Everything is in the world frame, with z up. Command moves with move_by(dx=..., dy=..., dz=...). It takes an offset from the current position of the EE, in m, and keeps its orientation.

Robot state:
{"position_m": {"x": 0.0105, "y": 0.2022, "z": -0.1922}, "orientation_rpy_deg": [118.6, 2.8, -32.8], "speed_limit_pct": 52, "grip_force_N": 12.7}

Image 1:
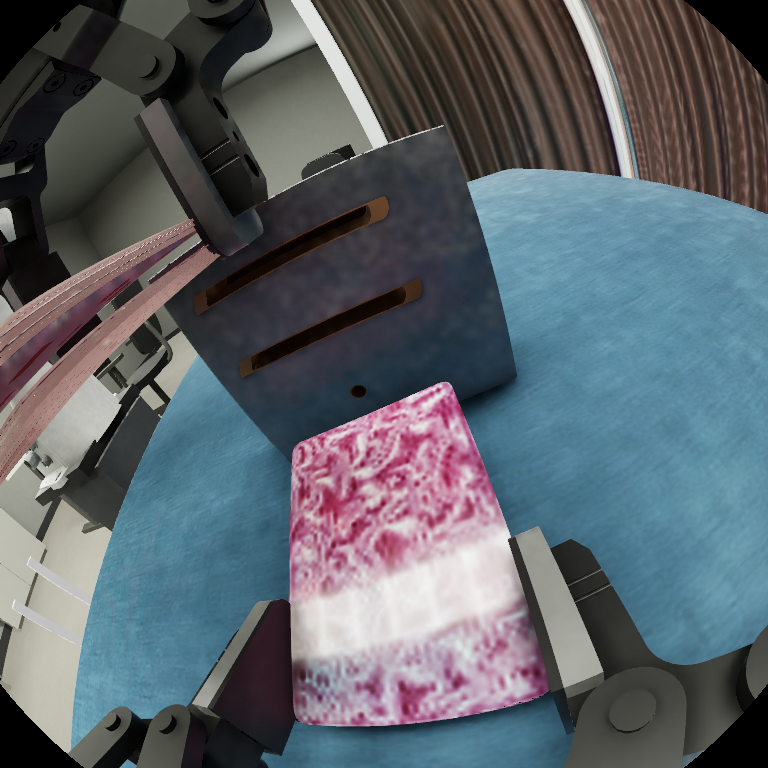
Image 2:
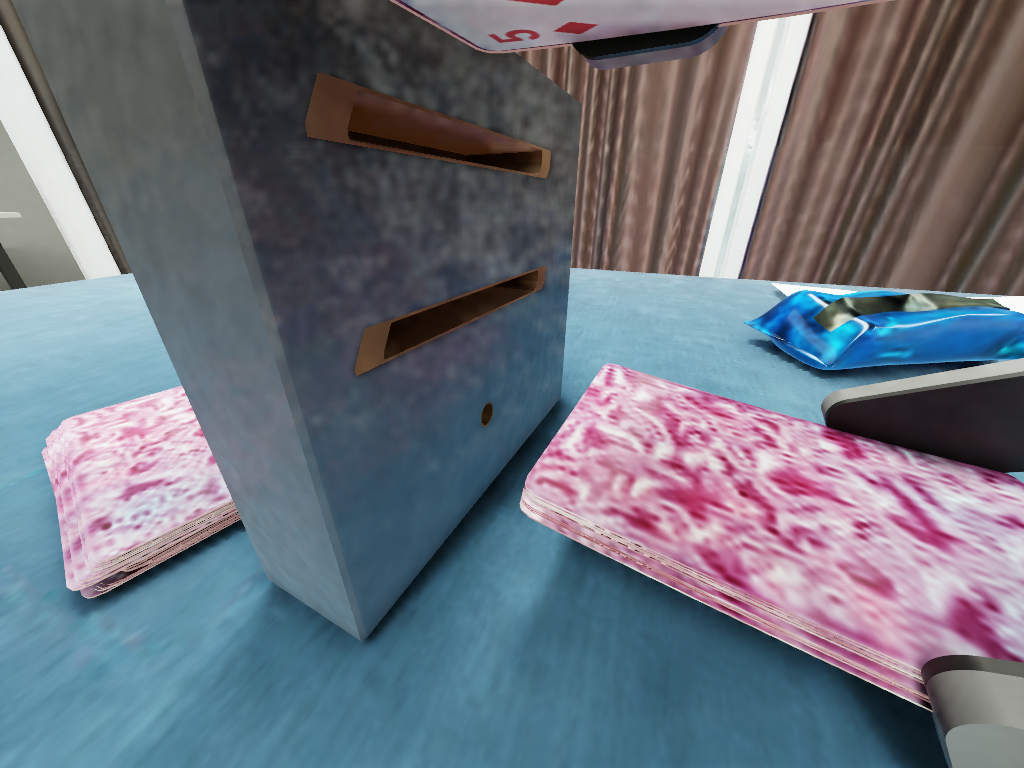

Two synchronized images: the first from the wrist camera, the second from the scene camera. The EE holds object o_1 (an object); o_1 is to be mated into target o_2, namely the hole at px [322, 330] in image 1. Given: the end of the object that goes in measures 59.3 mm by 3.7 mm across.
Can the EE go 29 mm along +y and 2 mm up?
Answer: move_by(dx=0.0000, dy=0.0290, dz=0.0020)
